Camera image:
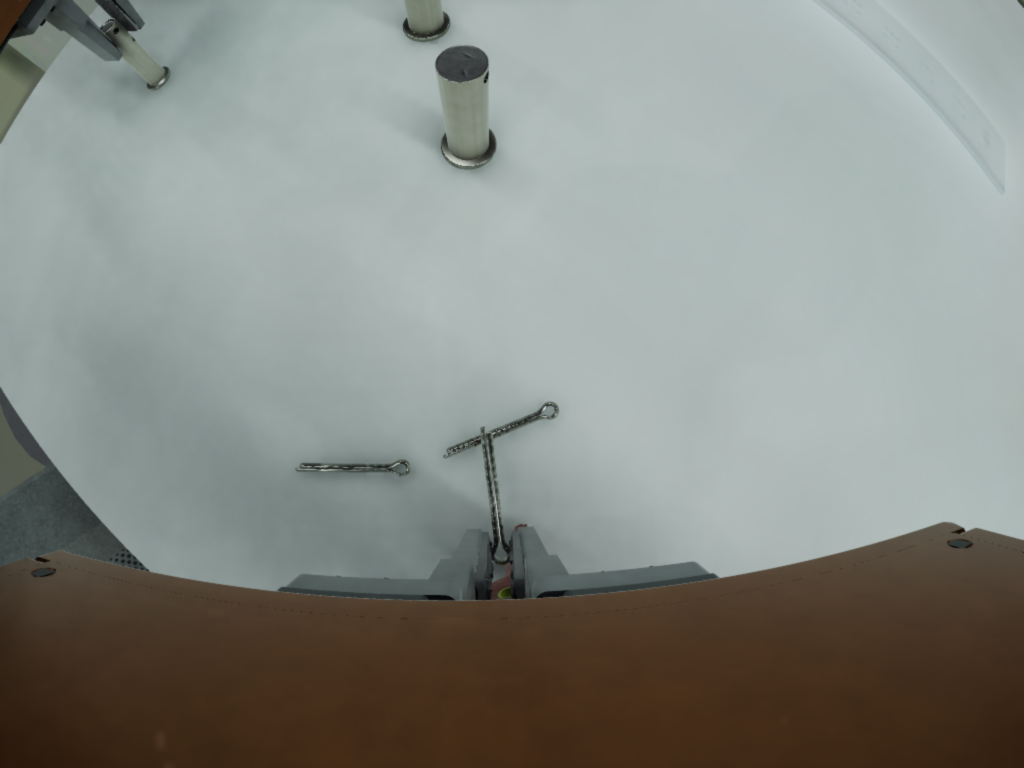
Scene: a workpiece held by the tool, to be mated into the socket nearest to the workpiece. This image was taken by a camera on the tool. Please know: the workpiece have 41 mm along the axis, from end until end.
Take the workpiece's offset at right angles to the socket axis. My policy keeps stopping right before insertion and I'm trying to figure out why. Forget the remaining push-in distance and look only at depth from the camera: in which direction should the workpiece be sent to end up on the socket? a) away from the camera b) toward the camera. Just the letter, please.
a

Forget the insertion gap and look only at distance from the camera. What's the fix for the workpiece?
Move it away from the camera.

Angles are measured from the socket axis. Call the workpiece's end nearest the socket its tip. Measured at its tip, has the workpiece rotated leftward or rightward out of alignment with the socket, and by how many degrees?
Leftward, 9.4°

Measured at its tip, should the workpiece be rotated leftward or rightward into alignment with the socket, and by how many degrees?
Rightward, 9.4°

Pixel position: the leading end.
[502, 564]

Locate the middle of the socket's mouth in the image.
[515, 590]

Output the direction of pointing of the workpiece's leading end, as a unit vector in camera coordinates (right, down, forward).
[0.11, 0.99, -0.02]

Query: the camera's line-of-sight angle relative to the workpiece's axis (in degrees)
69.8

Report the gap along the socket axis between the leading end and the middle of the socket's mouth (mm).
10.1

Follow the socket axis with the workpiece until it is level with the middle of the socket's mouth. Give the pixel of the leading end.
[512, 594]

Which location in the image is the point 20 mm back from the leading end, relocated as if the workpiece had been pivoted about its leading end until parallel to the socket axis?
[482, 501]
